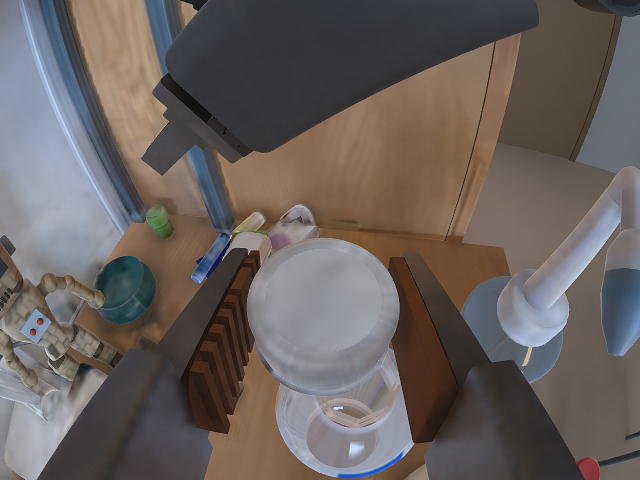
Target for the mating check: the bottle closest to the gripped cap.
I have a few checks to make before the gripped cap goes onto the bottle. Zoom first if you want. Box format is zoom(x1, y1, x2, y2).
zoom(200, 220, 450, 470)
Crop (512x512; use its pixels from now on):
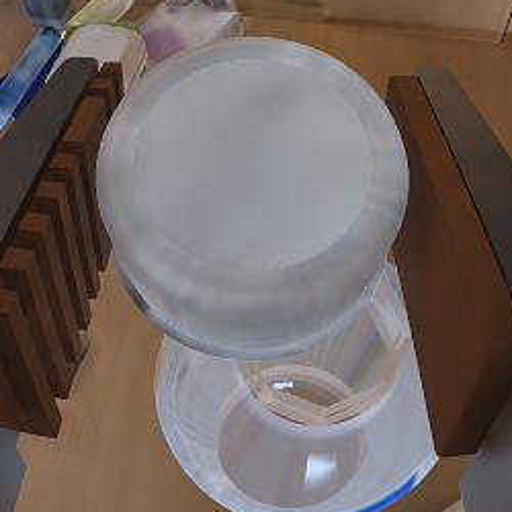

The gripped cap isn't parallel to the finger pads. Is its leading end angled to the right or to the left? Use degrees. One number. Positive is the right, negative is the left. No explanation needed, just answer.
-1

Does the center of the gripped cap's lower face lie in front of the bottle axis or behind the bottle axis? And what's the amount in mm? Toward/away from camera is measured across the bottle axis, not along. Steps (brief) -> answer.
Leading end at (250,225), bottle at (324,330)
Gap along the axis ≈ 21.6 mm
Pushed straight on, it lands at (255,289)
Its miss has a component of 36.5 px away from the viewer
Scale that way ≈ 6.73 px/mm
Offset = 36.5 / 6.73 = 5.4 mm
Answer: behind, 5.4 mm

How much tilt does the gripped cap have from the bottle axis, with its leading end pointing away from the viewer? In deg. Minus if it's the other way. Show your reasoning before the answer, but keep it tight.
If it were straight, the gripped cap would be seen about 25° from end-on
It's seen about 21° from end-on
Its back end leans 25 - 21 = 4° toward the viewer, so its leading end points away from the viewer
Answer: 4

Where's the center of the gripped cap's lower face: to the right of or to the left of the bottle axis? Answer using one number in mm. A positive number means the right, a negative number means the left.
-9.9

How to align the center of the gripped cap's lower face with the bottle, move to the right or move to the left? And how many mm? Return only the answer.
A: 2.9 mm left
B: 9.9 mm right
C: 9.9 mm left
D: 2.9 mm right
B
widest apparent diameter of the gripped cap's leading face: 274 px
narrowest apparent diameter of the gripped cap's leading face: 252 px
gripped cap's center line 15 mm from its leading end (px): (252,165)
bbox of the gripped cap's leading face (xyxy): [113, 108, 386, 361]
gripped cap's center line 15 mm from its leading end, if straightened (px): (244,154)
